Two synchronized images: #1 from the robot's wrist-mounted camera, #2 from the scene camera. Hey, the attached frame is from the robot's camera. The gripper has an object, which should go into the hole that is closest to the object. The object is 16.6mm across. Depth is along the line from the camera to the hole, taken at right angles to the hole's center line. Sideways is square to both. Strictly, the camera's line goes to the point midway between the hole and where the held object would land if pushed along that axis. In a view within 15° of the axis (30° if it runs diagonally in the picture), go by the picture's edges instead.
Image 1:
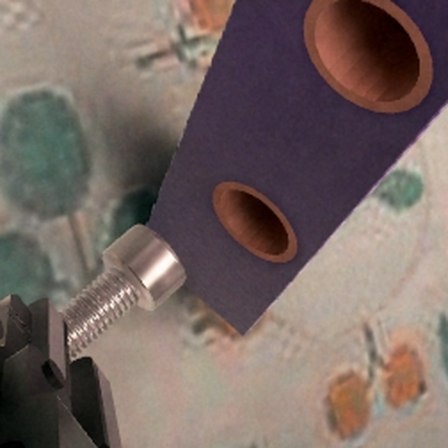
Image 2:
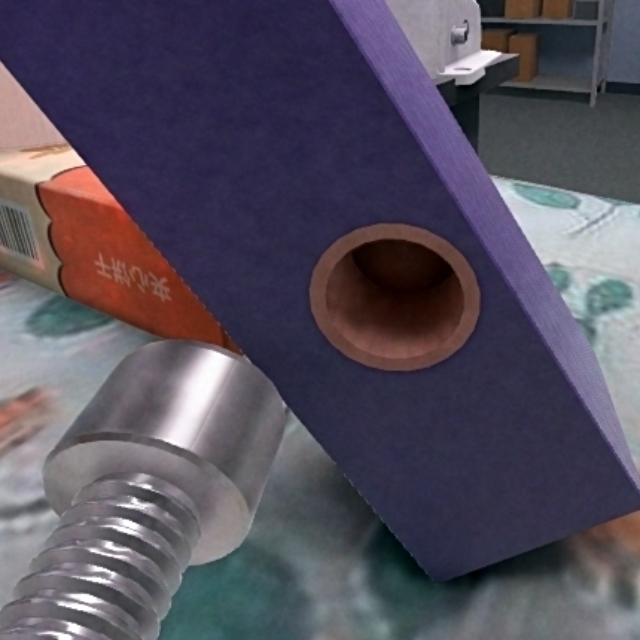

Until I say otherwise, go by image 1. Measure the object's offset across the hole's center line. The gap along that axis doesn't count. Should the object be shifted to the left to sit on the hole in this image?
No

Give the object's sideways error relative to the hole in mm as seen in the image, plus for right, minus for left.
-10.6 mm

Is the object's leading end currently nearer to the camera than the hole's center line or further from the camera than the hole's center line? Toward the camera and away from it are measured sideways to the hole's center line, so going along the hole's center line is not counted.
nearer

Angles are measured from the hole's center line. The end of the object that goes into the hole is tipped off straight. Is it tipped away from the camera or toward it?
toward
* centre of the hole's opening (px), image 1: [253, 222]
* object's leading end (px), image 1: [160, 252]
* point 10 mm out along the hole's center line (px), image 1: [228, 249]
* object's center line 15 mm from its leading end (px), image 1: [110, 296]
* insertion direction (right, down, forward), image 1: [0.67, -0.65, 0.37]
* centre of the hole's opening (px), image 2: [394, 301]
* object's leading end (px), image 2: [202, 400]
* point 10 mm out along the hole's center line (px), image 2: [385, 344]
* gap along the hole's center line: 28.8 mm
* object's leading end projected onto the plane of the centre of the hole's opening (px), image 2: [290, 253]
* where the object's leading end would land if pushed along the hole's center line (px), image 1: [241, 171]
